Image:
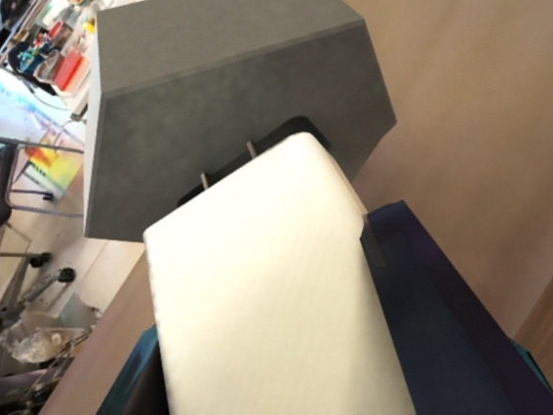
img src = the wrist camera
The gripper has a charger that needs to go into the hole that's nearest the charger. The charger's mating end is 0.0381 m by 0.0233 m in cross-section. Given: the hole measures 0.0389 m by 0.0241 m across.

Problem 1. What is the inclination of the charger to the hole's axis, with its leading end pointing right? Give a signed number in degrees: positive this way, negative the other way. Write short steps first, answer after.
Leading end at x=231, y=161
30 mm back along its center line: x=288, y=308
If it were straight, that would be at x=289, y=307
The difference has a component of 2.1 px left
At about 6.17 px/mm, that's 2.1 / 6.17 = 0.3 mm
Its rear end leans asin(0.3 / 30) = 1° that way, so its leading end points right
Final answer: 1
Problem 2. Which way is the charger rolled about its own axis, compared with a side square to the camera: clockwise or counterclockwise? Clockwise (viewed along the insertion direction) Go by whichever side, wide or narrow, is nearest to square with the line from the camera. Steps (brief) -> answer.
Across its leading end, its midline runs from x=207, y=177 to x=257, y=144
Square to the camera, that would run from x=201, y=173 to x=261, y=149
So it's rolled about 24° counterclockwise
Final answer: Counterclockwise
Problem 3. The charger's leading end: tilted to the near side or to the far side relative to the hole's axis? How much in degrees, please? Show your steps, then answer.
If it were straight, the charger would be seen about 57° from end-on
It's seen about 60° from end-on
Its rear end leans 60 - 57 = 3° to the far side, so its leading end points to the near side
Final answer: 3 degrees to the near side
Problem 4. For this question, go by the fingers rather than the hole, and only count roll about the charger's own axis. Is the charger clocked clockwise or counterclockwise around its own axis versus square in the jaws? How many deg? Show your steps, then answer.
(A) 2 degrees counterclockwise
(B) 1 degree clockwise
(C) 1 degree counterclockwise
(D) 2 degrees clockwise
Across its leading end, its midline runs from x=207, y=177 to x=257, y=144
Square in the fingers, that would run from x=208, y=177 to x=256, y=143
So it's rolled about 2° clockwise
Final answer: D
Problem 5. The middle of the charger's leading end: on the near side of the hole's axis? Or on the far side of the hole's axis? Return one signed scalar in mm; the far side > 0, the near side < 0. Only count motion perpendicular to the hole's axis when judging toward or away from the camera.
-11.6
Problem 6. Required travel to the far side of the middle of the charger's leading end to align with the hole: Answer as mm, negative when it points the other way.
11.6
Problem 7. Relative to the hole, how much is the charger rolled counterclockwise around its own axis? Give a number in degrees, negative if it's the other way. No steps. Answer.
-2
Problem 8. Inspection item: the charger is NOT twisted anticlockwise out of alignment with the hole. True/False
True
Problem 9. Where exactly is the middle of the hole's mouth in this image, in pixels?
x=257, y=175
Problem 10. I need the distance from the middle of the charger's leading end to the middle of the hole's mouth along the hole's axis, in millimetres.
0.4
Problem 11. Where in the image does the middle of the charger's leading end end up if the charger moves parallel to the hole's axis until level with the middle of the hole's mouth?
x=231, y=159
